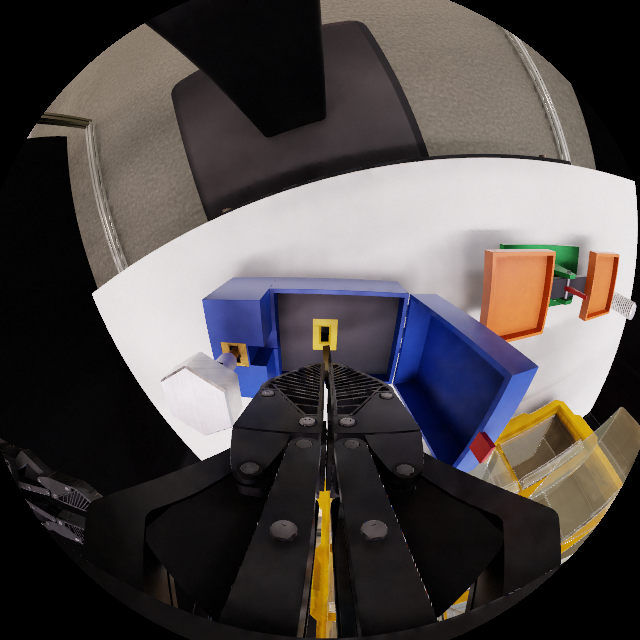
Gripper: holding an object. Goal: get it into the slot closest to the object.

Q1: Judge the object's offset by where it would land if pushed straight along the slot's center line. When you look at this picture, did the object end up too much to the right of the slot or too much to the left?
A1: right
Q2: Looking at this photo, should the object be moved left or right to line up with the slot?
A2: It should be moved left.
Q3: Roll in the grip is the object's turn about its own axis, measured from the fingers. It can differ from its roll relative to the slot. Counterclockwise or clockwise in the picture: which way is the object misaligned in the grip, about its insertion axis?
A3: counterclockwise
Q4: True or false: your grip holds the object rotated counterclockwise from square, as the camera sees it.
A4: True
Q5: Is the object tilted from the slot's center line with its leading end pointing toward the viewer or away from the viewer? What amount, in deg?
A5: away, 9 degrees
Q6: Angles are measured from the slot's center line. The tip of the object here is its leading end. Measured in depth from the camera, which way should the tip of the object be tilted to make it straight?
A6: Toward the camera
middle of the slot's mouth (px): [324, 335]
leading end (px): [327, 353]
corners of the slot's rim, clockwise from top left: [319, 326], [330, 326], [329, 343], [319, 343]
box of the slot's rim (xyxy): [319, 326, 330, 343]
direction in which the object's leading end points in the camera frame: [0.03, -0.27, 0.96]
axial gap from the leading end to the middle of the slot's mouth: 24.5 mm
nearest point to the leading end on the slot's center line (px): [324, 353]
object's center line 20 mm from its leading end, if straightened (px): [326, 372]
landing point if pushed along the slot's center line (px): [327, 335]
